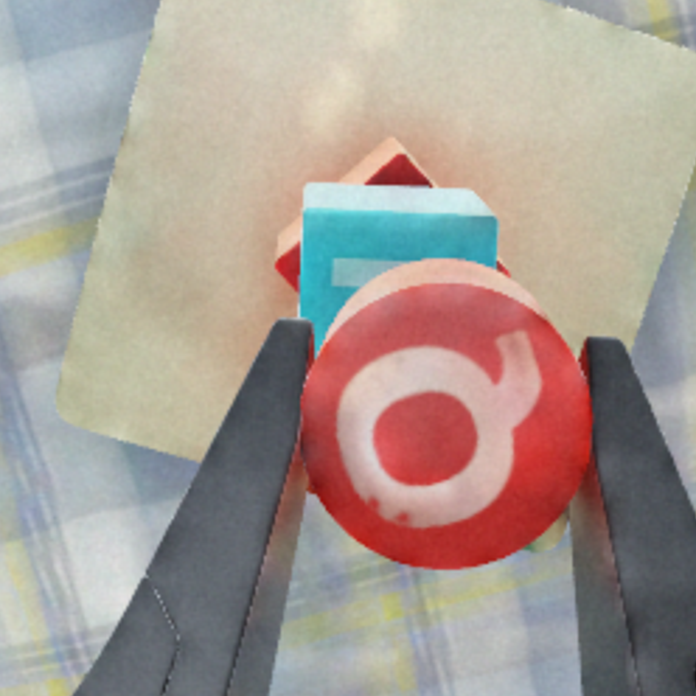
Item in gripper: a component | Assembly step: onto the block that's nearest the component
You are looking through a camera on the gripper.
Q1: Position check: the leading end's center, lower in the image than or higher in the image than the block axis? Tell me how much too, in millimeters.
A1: 1.6 mm lower
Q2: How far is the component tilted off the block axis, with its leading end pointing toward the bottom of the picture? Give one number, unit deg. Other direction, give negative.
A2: 5
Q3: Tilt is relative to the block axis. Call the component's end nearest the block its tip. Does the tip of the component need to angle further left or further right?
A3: Further left
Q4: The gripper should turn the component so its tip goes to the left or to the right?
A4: So the tip goes to the left.
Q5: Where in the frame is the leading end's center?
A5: (441, 380)
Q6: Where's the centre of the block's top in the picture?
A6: (396, 309)
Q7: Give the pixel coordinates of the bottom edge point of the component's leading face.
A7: (440, 499)
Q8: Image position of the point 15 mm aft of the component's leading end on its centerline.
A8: (443, 405)
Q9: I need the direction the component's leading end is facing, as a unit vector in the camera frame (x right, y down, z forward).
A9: [0.02, -0.14, 0.99]
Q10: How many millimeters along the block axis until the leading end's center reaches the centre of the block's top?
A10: Unclear when looking along the axis: roughly 18 to 39 mm. A side view would help.
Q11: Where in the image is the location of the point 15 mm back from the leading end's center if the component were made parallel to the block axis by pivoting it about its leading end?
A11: (454, 417)
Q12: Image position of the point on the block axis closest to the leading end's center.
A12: (412, 368)
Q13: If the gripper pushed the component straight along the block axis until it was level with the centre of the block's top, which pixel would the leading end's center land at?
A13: (421, 320)
